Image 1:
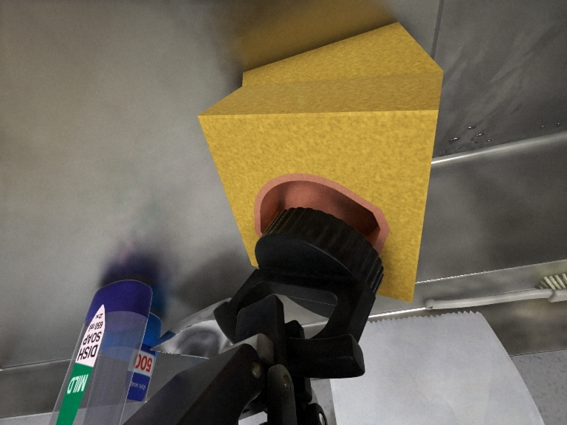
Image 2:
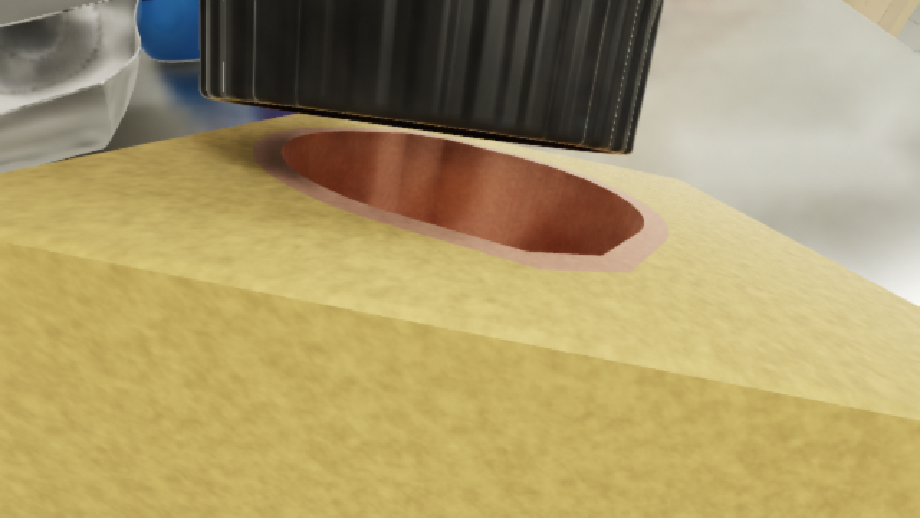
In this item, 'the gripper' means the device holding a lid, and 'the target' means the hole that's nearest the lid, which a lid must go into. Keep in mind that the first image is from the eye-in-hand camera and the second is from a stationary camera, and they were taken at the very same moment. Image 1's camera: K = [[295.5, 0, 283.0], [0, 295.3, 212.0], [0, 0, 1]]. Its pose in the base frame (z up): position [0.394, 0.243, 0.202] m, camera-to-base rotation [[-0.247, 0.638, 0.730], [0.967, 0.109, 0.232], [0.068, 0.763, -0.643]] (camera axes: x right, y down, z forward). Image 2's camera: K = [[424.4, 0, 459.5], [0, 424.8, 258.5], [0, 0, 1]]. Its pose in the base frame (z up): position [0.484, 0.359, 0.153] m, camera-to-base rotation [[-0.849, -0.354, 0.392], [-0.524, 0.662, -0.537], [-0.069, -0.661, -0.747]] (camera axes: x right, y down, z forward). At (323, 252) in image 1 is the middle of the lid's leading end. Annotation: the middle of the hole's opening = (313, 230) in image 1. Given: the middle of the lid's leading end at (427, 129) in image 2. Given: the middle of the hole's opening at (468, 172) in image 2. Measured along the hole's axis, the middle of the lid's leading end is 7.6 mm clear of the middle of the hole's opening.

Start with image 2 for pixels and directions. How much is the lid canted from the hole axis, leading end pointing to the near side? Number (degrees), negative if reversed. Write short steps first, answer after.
If it were straight, the lid would be seen about 82° from end-on
It's seen about 91° from end-on
Its rear end leans 91 - 82 = 9° to the far side, so its leading end points to the near side
Answer: +9
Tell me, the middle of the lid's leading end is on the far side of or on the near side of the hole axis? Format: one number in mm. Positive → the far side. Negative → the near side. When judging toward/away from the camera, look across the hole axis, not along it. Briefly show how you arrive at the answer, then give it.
Image 2: leading end at (427, 129), hole at (468, 172)
Image 1: leading end at (323, 252), hole at (313, 230)
Let g be the gap along the axis, d the offset away from image 2's camera, and s the offset to the right in image 2
s ≈ -9.1 mm
In image 2 it looks 5.8 mm out along the axis: 0.98 g + 0.21 d + 0.01 s = 5.8
In image 1 it looks 11.0 mm across the axis (right is positive): -0.88 d - 0.48 s = 11.0
Solving: g = 7.6 mm, d = -7.5 mm
Answer: -7.5
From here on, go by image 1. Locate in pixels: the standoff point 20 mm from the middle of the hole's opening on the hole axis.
(300, 255)
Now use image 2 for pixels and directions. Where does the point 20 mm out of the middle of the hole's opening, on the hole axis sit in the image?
(490, 66)
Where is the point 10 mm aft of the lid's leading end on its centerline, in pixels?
(434, 69)
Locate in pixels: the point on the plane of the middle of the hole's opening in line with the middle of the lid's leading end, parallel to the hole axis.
(421, 172)
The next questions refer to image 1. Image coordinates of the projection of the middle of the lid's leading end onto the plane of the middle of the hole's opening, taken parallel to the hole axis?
(327, 243)
